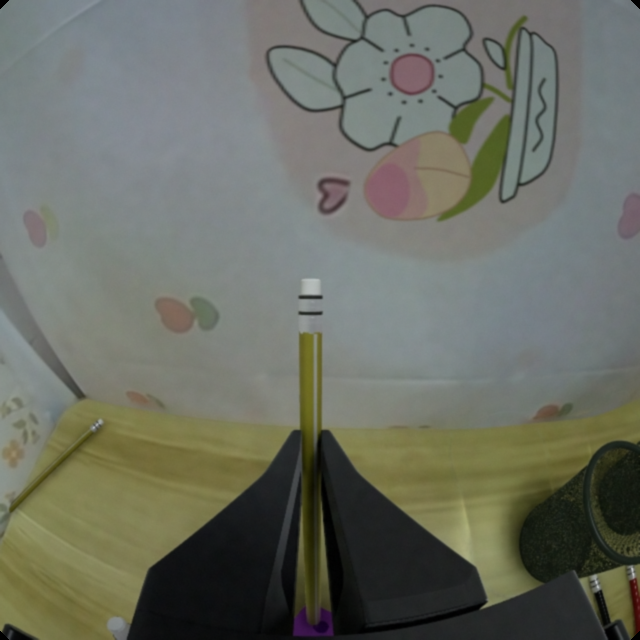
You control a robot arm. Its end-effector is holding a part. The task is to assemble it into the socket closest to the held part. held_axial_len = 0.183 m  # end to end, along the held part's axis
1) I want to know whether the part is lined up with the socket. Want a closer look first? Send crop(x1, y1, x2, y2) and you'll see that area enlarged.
crop(250, 540, 350, 640)
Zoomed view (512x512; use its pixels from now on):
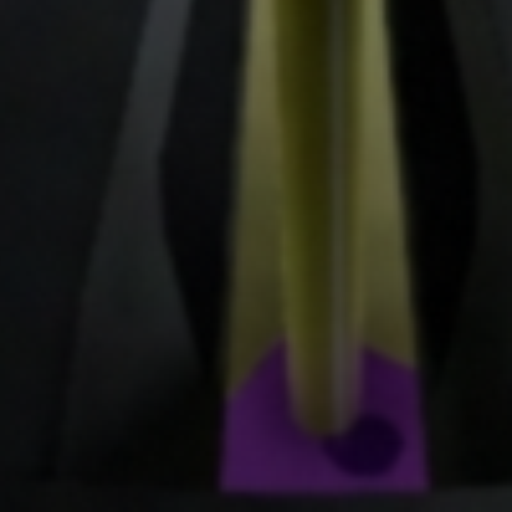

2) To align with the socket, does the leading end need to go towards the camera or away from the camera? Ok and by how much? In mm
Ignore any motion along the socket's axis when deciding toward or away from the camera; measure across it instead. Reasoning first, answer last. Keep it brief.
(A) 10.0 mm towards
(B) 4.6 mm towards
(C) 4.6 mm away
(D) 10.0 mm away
Leading end at (325, 411), socket at (364, 445)
Gap along the axis ≈ 0.3 mm
Pushed straight in, it lands at (325, 412)
Its miss has a component of 32.3 px away from the camera
Scale that way ≈ 7.06 px/mm
Offset = 32.3 / 7.06 = 4.6 mm
Answer: B

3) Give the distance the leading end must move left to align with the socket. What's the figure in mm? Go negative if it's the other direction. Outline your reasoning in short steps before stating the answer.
Leading end at (325, 411), socket at (364, 445)
Gap along the axis ≈ 0.3 mm
Pushed straight in, it lands at (325, 412)
Its miss has a component of 38.3 px left
Scale that way ≈ 9.14 px/mm
Offset = 38.3 / 9.14 = 4.2 mm
Answer: -4.2

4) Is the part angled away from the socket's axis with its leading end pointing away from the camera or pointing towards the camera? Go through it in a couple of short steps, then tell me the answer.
If it were straight, the part would be seen about 24° from end-on
It's seen about 29° from end-on
Its tail end leans 29 - 24 = 5° away from the camera, so its leading end points towards the camera
Answer: towards

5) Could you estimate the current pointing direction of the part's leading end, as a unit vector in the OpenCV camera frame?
[0.00, 1.00, 0.08]

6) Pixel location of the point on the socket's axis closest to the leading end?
(364, 444)
